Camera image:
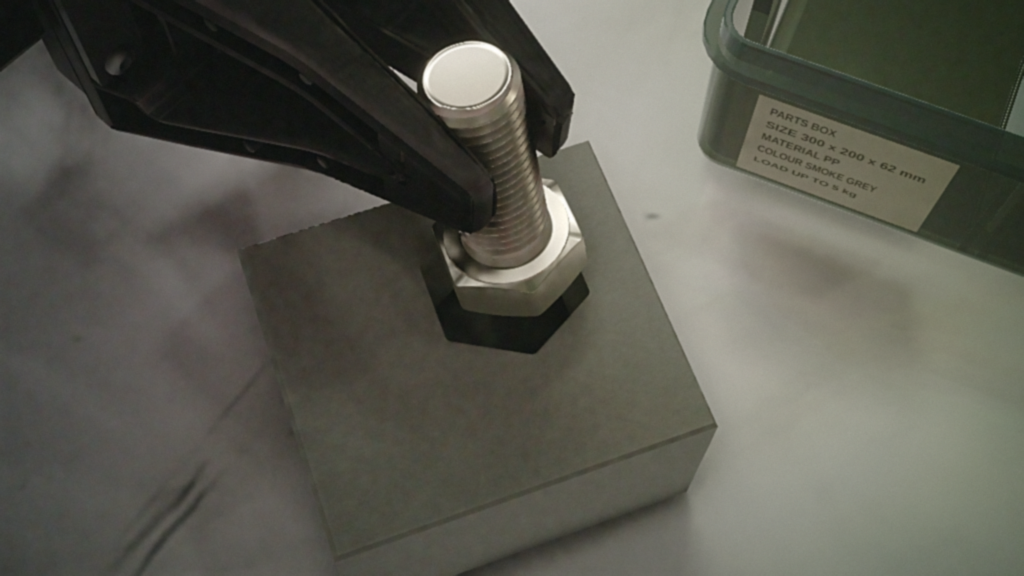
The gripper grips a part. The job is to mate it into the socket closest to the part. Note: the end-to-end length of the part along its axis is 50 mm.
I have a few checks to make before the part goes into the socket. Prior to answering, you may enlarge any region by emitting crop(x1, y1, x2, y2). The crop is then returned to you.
crop(300, 0, 780, 480)
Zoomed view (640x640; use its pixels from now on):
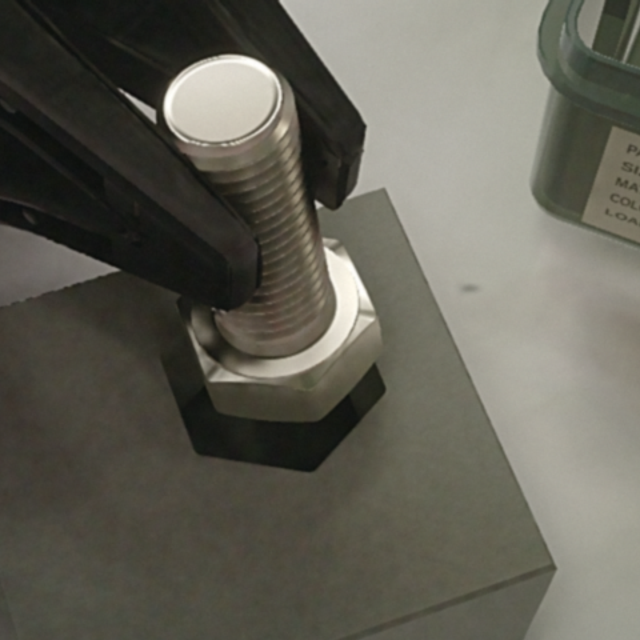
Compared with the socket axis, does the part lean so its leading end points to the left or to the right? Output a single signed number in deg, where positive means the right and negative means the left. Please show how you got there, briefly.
Leading end at (285, 346)
50 mm back along its center line: (222, 101)
If it were straight, that would be at (292, 143)
The difference has a component of 72.4 px to the left
At about 9.26 px/mm, that's 72.4 / 9.26 = 7.8 mm
Its rear end leans asin(7.8 / 50) = 9° that way, so its leading end points to the right
=> 9
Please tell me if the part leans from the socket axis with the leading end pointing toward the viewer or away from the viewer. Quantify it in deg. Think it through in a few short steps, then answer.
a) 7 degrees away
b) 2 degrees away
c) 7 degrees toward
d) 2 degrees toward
If it were straight, the part would be seen about 26° from end-on
It's seen about 33° from end-on
Its rear end leans 33 - 26 = 7° away from the viewer, so its leading end points toward the viewer
=> c
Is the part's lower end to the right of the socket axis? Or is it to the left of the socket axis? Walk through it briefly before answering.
Leading end at (285, 346), socket at (272, 372)
Gap along the axis ≈ 4.3 mm
Pushed straight in, it lands at (284, 360)
Its miss has a component of 11.5 px to the right
Scale that way ≈ 7.43 px/mm
Offset = 11.5 / 7.43 = 1.5 mm
=> Right
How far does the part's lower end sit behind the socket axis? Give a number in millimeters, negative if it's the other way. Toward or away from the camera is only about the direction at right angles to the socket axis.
1.9
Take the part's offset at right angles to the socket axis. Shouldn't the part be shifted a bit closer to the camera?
Yes
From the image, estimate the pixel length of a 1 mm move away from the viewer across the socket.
6.7
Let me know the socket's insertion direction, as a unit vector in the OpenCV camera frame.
[-0.02, 0.42, 0.91]
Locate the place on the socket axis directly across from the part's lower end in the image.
(272, 359)
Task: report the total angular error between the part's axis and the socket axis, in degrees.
11 degrees
